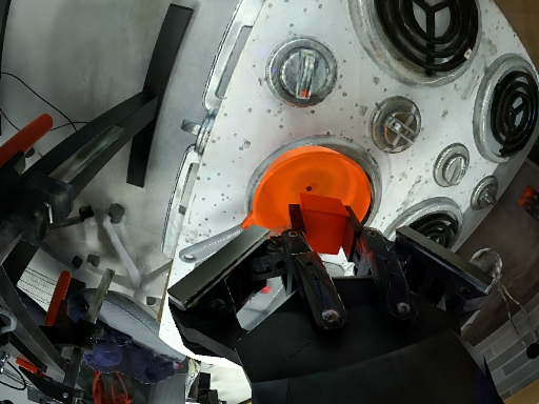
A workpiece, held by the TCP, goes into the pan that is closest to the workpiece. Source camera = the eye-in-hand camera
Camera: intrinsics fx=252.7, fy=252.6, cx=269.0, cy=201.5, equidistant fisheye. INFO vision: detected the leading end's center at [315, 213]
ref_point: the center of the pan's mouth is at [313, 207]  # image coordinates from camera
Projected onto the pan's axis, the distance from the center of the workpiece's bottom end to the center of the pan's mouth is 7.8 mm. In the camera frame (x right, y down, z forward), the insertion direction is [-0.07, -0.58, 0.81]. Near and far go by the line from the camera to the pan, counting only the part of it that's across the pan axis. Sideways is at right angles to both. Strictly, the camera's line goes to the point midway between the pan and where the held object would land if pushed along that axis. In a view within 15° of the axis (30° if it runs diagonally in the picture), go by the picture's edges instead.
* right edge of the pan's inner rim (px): [366, 188]
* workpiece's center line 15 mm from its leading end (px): [318, 223]
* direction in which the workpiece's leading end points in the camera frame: [0.02, -0.39, 0.92]
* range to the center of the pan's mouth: 18.8 cm
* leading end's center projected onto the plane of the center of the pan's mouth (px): [313, 207]
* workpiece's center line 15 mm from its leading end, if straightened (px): [320, 227]
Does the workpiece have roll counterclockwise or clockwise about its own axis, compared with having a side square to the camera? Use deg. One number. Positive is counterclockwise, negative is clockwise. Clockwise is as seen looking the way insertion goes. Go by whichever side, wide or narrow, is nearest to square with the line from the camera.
-29.8
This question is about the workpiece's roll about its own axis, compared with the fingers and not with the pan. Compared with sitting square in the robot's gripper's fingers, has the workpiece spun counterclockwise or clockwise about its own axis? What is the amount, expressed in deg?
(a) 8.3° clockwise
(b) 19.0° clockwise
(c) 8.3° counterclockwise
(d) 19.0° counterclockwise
a
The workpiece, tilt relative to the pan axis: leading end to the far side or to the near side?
far side
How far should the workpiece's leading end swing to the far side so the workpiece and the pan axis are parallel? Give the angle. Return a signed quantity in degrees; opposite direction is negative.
-13.3
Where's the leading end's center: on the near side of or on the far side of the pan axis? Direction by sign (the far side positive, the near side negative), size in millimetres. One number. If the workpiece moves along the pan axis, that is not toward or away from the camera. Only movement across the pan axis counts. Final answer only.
0.0
